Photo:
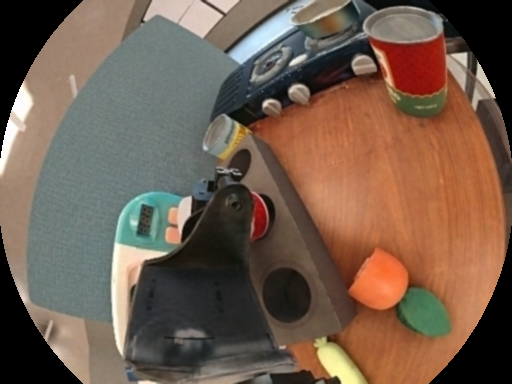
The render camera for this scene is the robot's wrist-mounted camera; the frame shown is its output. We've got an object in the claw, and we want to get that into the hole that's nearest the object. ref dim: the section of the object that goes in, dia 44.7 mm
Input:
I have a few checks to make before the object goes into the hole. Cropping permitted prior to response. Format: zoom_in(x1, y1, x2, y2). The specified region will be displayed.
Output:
zoom_in(210, 160, 310, 260)
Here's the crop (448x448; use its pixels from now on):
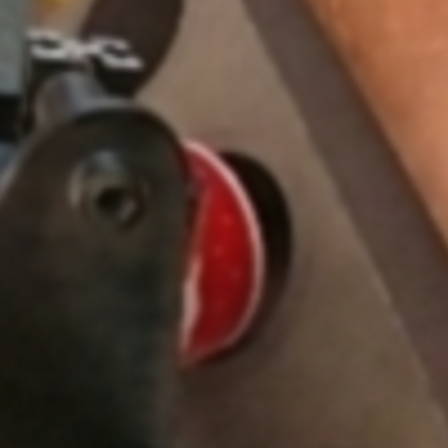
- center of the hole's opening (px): (206, 257)
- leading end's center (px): (178, 247)
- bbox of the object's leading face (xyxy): [105, 138, 265, 352]
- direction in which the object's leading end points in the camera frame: [0.65, -0.07, 0.75]
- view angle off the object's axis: 44°
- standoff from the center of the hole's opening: 0.0084 m
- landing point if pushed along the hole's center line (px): (207, 255)
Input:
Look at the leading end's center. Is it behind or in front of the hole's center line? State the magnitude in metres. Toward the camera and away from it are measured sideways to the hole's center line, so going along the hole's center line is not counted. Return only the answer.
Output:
in front, 0.0001 m
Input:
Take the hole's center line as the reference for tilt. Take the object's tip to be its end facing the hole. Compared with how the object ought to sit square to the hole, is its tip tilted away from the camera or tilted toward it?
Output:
Away from the camera
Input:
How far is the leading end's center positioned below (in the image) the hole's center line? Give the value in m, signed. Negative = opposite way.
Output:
-0.0005
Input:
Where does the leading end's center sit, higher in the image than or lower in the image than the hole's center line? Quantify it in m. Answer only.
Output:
higher, 0.0005 m
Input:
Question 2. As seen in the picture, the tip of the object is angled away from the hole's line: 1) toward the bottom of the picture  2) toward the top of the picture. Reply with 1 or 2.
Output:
2
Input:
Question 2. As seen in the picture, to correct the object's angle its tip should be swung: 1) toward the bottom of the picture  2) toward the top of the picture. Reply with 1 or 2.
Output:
1
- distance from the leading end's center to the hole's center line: 0.0005 m
